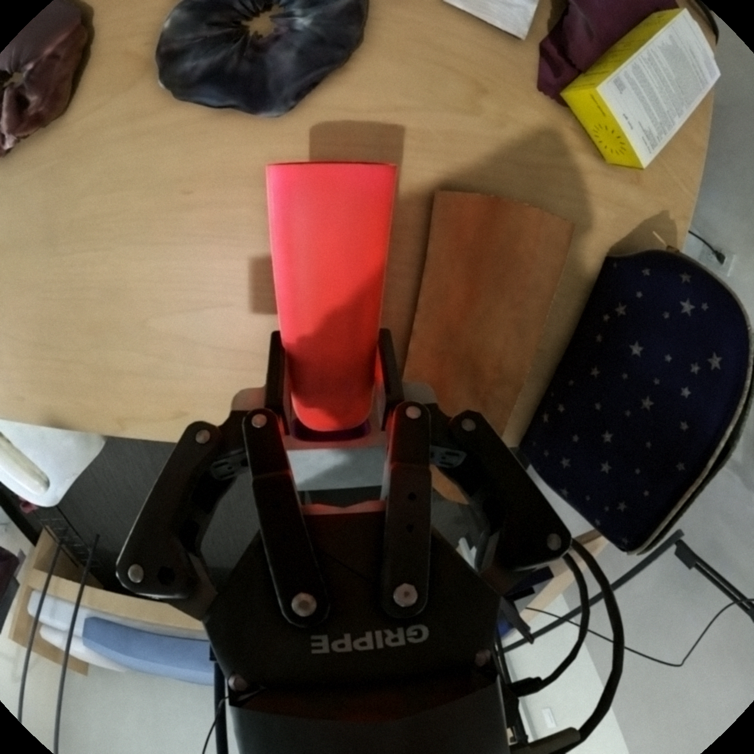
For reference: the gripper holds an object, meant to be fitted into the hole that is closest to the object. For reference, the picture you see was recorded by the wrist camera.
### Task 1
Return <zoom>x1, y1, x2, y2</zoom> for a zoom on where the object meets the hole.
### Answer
<zoom>190, 200, 520, 530</zoom>
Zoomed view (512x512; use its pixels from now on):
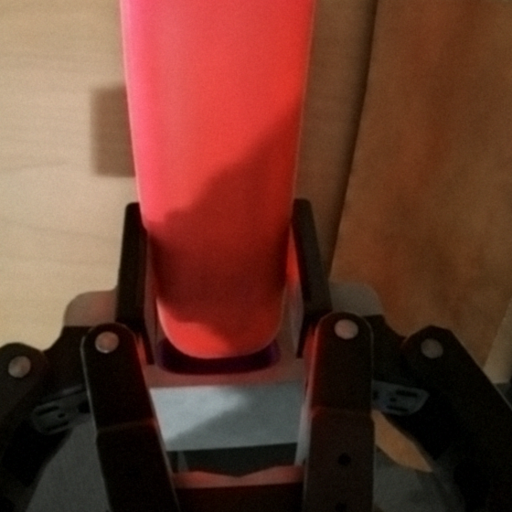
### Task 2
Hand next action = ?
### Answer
Swing the object's tail end 4° to the far side, pivoting on its leading end. Shift the object 2.0 mm left. Then guide it straight in.
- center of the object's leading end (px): (224, 346)
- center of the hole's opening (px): (217, 351)
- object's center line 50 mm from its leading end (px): (220, 207)
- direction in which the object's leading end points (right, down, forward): [-0.06, 0.79, 0.61]
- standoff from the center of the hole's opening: 2.4 mm
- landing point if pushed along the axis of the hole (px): (224, 351)
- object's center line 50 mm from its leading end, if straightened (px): (226, 200)
